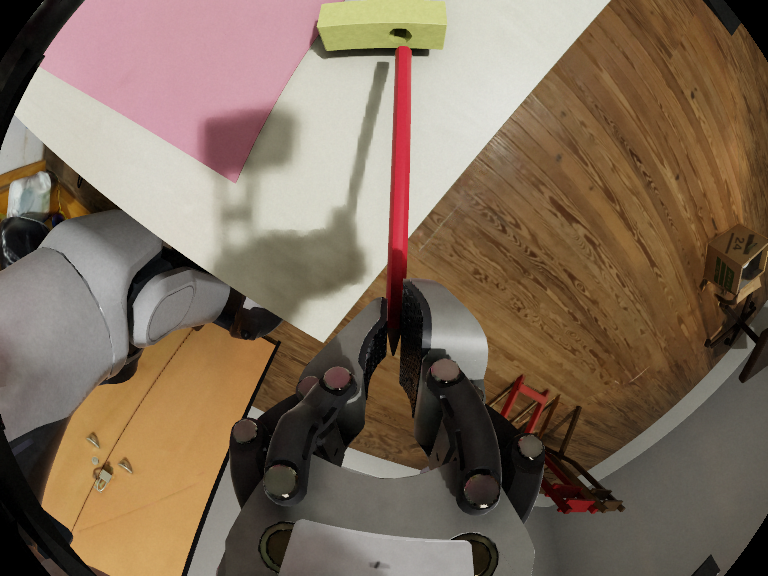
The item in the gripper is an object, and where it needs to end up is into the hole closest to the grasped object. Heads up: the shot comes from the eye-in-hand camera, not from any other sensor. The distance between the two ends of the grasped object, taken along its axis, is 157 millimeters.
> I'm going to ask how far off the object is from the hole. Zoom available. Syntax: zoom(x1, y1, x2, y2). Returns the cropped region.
zoom(360, 30, 460, 130)
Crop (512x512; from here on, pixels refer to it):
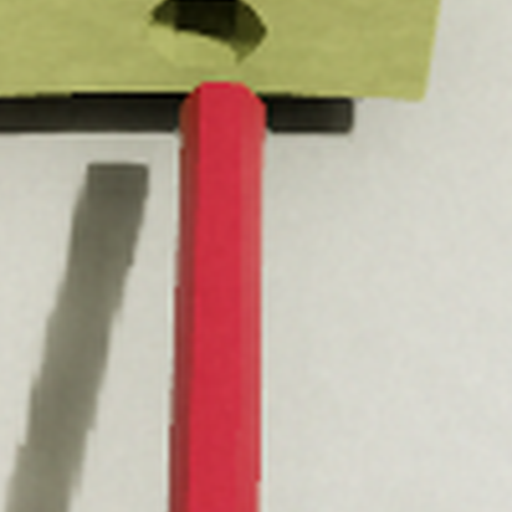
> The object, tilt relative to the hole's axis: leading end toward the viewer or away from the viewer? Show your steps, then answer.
If it were straight, the object would be seen about 49° from end-on
It's seen about 48° from end-on
Its rear end leans 49 - 48 = 1° toward the viewer, so its leading end points away from the viewer
=> Away
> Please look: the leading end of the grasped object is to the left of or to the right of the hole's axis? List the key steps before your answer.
Leading end at (222, 105), hole at (204, 30)
Gap along the axis ≈ 10.2 mm
Pushed straight in, it lands at (223, 40)
Its miss has a component of 19.6 px to the right
Scale that way ≈ 9.4 px/mm
Offset = 19.6 / 9.4 = 2.1 mm
=> Right
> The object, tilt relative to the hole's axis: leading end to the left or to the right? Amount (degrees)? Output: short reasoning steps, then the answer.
Leading end at (222, 105)
50 mm back along its center line: (213, 490)
If it were straight, that would be at (213, 497)
The difference has a component of 0.2 px to the left
At about 10.78 px/mm, that's 0.2 / 10.78 = 0.0 mm
Its rear end leans asin(0.0 / 50) = 0° that way
=> 0°
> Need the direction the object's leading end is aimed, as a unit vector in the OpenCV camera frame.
[0.04, -1.00, -0.03]
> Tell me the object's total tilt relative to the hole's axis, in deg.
2°
